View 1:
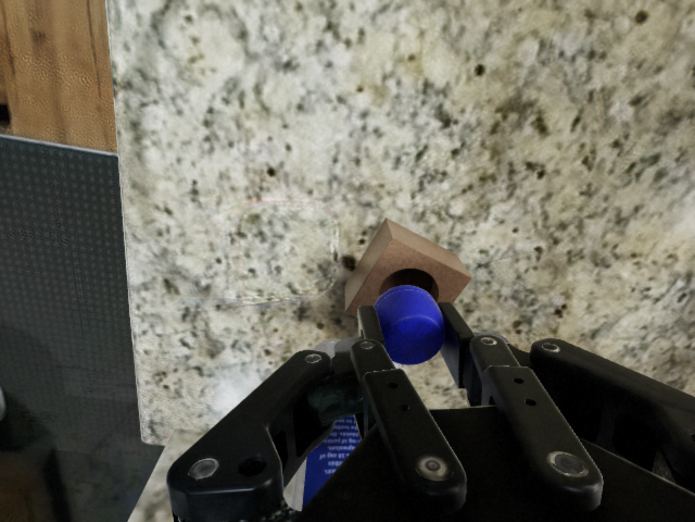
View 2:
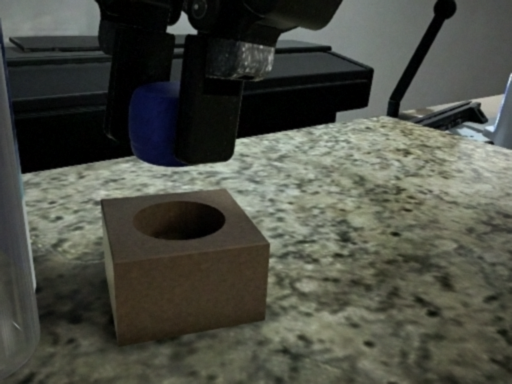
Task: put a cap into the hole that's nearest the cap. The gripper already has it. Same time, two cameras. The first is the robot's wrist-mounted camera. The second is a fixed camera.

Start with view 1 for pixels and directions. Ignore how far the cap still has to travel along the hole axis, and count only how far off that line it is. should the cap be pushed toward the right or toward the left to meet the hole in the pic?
toward the right

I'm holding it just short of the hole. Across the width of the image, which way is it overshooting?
To the left.

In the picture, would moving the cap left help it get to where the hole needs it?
No

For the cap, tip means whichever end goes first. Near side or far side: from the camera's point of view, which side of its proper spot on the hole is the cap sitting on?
Near side
